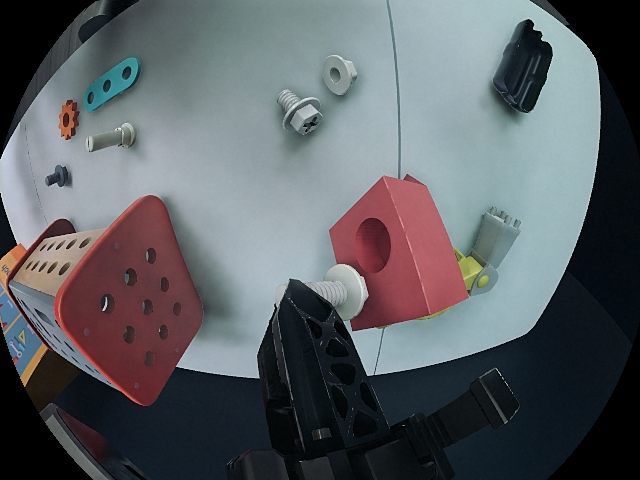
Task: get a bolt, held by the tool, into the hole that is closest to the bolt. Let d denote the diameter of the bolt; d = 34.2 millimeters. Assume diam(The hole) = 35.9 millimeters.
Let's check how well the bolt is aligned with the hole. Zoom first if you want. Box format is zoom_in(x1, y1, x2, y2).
zoom_in(200, 180, 410, 390)
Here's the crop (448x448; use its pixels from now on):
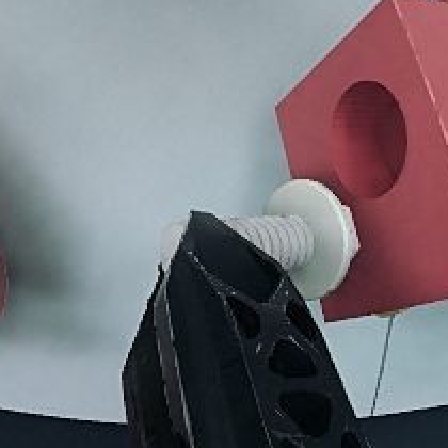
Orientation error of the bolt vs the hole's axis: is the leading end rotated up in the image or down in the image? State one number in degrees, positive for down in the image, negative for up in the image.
2
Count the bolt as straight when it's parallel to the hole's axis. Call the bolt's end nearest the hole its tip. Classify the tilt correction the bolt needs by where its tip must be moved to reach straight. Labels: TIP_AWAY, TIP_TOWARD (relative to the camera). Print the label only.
TIP_TOWARD
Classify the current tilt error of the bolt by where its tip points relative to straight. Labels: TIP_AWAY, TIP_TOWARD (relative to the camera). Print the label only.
TIP_AWAY
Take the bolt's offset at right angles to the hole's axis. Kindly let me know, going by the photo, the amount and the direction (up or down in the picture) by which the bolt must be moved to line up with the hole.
Up, 28 mm
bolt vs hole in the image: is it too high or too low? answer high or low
low
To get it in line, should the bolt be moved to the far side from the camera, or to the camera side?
To the camera side, 7 mm.
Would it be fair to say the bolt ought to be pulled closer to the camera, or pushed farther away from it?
pulled
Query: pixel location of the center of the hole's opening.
(364, 139)
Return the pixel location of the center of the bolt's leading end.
(329, 236)
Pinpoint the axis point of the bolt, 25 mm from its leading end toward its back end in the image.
(267, 244)
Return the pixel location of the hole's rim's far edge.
(330, 147)
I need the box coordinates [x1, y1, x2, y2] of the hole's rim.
[329, 80, 407, 199]
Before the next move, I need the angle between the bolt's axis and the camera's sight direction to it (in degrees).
41
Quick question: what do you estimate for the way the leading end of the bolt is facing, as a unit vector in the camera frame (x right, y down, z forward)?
[0.75, 0.07, 0.65]
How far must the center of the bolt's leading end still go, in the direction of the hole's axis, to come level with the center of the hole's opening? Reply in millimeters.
11 mm
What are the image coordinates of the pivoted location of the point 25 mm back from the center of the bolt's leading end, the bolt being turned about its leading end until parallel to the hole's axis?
(255, 247)
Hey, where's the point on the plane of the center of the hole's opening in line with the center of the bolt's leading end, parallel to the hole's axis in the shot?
(358, 232)
